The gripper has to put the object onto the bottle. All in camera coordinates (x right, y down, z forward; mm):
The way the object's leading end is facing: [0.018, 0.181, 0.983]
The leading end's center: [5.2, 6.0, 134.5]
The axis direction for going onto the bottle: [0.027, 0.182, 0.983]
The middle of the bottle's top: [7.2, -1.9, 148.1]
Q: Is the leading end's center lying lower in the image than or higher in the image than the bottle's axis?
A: lower
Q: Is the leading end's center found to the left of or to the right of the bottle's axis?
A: left
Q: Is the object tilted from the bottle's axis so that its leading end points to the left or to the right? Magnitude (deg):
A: left, 1 deg
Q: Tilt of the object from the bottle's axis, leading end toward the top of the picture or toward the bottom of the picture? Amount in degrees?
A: 0 deg
